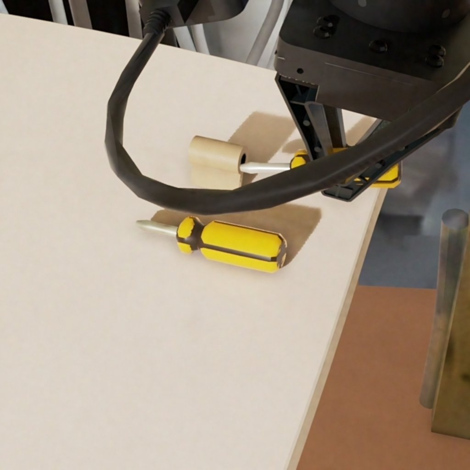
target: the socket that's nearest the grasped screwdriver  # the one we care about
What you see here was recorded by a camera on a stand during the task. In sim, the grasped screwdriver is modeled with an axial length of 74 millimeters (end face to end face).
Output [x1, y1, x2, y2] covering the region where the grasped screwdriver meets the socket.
[220, 130, 320, 230]
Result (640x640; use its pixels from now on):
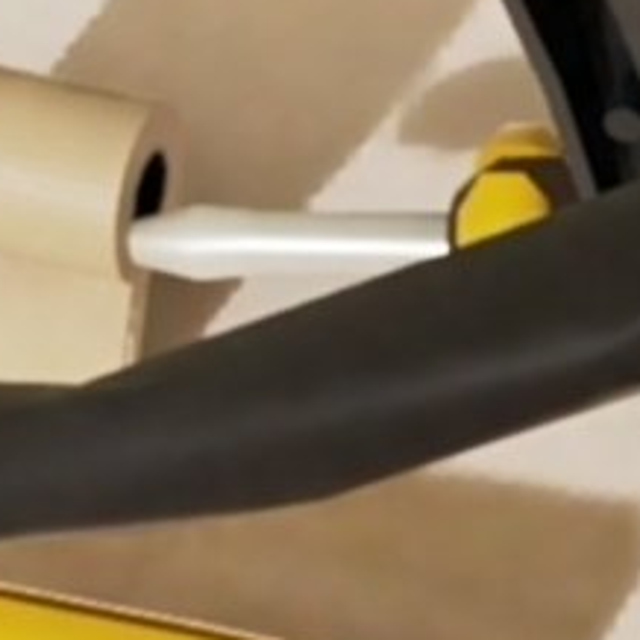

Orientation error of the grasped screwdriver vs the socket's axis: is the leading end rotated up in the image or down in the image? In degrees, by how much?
11.8° down

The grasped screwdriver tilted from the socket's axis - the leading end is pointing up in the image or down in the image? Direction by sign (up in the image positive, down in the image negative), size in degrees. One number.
-11.8

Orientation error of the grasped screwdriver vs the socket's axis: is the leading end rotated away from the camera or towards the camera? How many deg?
1.5° away

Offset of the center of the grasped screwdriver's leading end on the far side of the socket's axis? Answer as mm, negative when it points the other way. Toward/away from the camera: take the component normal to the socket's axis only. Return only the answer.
-4

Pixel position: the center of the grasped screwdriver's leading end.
(137, 242)

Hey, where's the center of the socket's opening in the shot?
(150, 194)

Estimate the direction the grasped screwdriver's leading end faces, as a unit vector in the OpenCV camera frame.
[-0.94, -0.03, 0.35]

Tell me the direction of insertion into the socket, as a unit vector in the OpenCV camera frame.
[-0.92, -0.23, 0.31]

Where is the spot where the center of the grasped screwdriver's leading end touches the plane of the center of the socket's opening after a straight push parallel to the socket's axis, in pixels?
(121, 238)

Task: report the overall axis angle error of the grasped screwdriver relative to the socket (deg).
11.9
